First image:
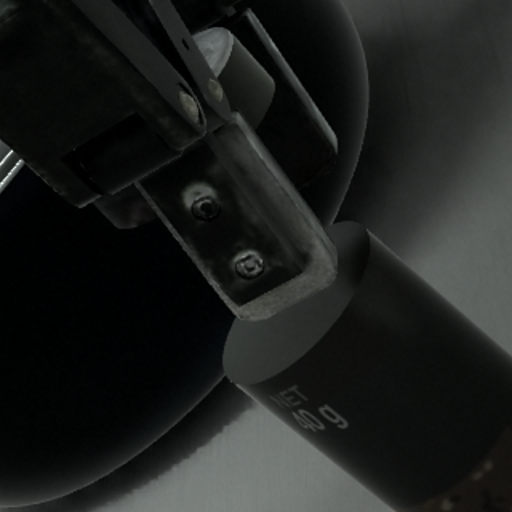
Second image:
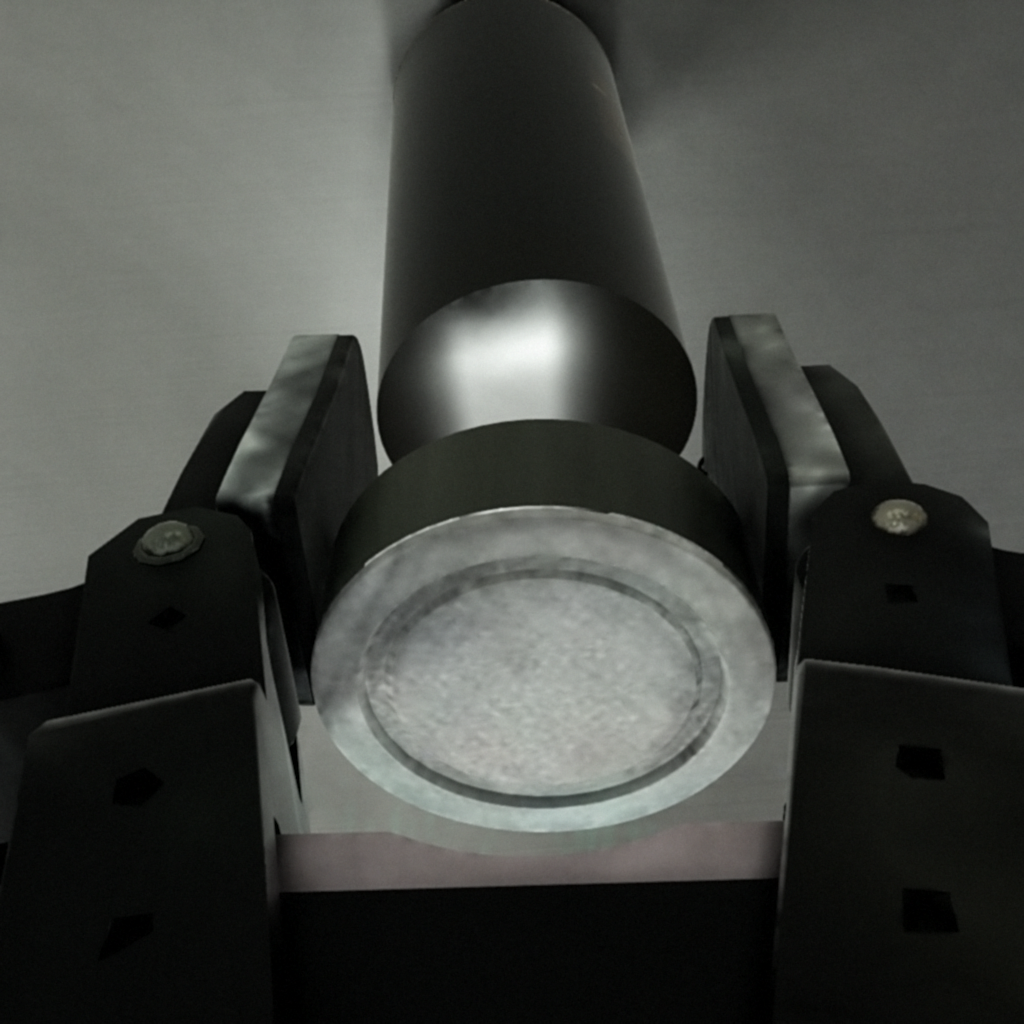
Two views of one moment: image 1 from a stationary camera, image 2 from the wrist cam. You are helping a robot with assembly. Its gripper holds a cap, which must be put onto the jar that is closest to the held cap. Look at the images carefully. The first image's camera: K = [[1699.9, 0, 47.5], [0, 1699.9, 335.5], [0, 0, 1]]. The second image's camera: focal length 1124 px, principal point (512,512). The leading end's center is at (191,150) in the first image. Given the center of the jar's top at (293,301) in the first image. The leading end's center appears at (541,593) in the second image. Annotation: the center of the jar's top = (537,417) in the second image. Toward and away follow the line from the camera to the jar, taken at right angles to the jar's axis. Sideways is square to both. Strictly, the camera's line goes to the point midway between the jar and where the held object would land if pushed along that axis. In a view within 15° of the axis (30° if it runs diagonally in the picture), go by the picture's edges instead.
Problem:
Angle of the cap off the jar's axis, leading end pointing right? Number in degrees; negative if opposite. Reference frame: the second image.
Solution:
3
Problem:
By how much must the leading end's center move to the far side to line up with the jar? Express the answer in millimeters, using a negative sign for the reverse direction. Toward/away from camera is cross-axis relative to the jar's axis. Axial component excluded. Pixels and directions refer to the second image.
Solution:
9.6
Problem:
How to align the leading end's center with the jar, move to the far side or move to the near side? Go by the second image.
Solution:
far side
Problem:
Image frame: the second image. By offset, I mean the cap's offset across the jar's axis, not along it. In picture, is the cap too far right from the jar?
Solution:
No
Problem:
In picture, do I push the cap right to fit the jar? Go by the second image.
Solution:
Yes
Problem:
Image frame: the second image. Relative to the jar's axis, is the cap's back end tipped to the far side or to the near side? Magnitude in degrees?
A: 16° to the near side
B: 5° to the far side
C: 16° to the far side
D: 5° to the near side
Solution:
D
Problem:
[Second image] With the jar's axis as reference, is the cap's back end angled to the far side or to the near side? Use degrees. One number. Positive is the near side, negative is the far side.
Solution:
5
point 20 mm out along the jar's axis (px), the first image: (221,241)
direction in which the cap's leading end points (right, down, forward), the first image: [0.68, 0.66, 0.32]
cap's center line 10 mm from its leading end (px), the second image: (542,671)
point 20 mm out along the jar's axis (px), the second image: (549,531)
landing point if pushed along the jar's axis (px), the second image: (519,357)
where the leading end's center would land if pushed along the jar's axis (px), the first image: (328,268)
